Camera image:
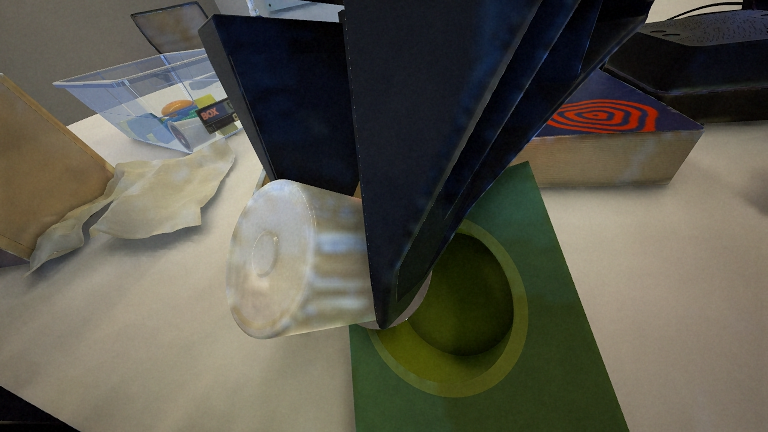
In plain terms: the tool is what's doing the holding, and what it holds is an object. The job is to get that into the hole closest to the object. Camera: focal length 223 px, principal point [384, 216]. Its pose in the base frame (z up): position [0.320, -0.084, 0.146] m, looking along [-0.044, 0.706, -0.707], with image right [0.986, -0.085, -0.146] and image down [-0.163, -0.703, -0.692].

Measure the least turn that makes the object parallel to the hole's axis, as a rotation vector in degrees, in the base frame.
[0, 1, 0]
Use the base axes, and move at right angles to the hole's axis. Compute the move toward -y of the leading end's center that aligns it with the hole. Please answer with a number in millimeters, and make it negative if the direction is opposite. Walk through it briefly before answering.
Move toward the bottom of the picture ≈ 13.8 mm, along [-0.11, -0.87, -0.49]
Move further from the camera ≈ -21.1 mm, along [-0.89, 0.30, -0.34]
y: 13.8 × -0.87 + -21.1 × 0.3 = -18.3 mm
Answer: 18.3
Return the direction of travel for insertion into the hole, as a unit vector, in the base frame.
[0.44, 0.40, -0.80]
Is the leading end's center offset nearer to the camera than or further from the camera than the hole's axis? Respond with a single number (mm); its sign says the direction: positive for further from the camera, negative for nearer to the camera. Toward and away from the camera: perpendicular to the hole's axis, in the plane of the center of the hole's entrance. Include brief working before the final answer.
Leading end at [372, 259], hole at [427, 295]
Gap along the axis ≈ 2.6 mm
Pushed straight in, it lands at [375, 259]
Its miss has a component of 49.5 px further from the camera
Scale that way ≈ 2.35 px/mm
Offset = 49.5 / 2.35 = 21.1 mm
Answer: 21.1
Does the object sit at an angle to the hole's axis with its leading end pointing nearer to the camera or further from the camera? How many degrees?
Nearer, 1 degree
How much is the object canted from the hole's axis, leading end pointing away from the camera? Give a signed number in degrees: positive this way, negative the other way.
-1
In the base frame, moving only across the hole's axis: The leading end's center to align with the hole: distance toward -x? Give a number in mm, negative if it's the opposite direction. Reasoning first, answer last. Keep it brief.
Move toward the bottom of the picture ≈ 13.8 mm, along [-0.11, -0.87, -0.49]
Move further from the camera ≈ -21.1 mm, along [-0.89, 0.30, -0.34]
x: 13.8 × -0.11 + -21.1 × -0.89 = 17.3 mm
Answer: -17.3
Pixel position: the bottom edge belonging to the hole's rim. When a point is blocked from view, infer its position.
[435, 382]
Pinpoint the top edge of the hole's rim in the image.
[421, 222]
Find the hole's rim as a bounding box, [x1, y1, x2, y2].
[367, 221, 513, 383]
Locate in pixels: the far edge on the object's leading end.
[327, 263]
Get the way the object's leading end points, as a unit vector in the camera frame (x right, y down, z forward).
[0.54, 0.19, 0.82]
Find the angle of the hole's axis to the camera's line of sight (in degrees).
22 degrees
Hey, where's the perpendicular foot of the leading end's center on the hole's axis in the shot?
[425, 296]
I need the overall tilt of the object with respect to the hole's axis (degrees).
1 degree
